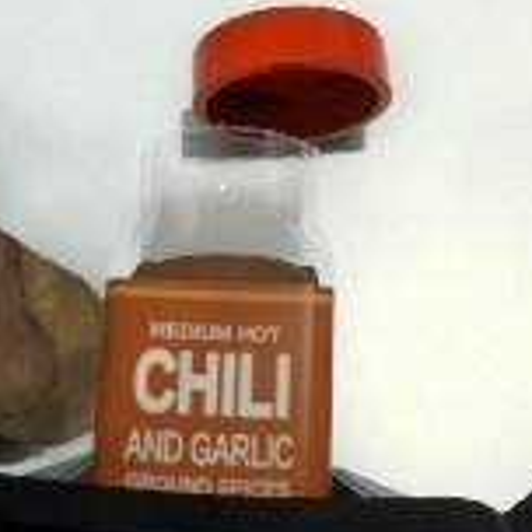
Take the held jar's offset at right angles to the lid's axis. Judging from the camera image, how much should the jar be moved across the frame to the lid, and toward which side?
13.6 mm toward the right
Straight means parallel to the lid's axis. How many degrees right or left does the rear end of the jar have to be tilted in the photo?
5° right.
